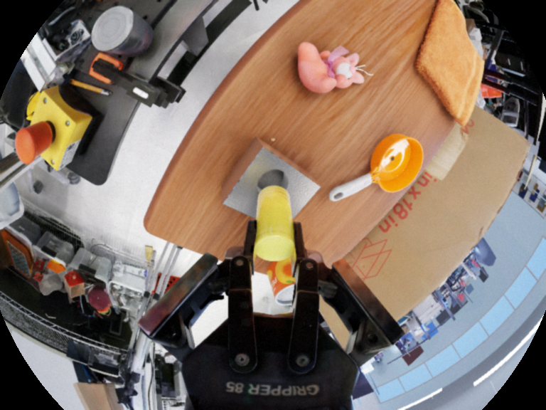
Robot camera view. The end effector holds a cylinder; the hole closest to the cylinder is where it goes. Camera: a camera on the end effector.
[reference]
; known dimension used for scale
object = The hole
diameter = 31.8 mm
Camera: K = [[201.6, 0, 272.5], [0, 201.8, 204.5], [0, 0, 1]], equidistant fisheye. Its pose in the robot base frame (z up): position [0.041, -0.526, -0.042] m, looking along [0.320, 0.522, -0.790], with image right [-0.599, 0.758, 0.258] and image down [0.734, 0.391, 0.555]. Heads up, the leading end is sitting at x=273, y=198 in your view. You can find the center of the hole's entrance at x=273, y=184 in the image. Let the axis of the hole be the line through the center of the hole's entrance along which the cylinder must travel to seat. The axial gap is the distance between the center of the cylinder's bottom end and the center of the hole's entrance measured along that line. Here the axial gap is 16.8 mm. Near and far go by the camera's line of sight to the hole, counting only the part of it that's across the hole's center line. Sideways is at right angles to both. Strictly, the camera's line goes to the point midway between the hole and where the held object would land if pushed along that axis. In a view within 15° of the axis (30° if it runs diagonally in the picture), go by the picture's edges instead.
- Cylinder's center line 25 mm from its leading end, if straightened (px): x=281, y=214
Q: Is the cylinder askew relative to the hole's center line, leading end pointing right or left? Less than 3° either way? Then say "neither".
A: Right
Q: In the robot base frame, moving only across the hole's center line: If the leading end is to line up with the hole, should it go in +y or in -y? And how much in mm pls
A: 0.3 mm -y
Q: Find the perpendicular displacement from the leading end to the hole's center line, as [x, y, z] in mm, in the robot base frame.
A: [-6.7, -0.3, 0.0]
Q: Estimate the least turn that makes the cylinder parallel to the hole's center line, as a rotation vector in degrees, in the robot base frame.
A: [-9, -12, 0]
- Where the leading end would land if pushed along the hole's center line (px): x=269, y=189
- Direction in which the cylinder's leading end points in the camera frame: [0.00, -0.62, 0.78]
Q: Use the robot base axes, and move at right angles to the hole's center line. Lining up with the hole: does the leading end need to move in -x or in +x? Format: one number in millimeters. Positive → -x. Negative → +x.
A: 6.7
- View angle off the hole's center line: 33°
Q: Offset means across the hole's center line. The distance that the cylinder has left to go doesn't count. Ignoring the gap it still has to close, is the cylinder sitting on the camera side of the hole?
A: No
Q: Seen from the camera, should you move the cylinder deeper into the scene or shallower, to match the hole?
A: Shallower
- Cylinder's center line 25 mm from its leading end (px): x=274, y=216
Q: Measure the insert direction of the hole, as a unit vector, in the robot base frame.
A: [0.00, 0.00, -1.00]
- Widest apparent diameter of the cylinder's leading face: 32 px
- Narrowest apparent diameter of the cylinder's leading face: 25 px
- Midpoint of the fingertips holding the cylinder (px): x=274, y=228
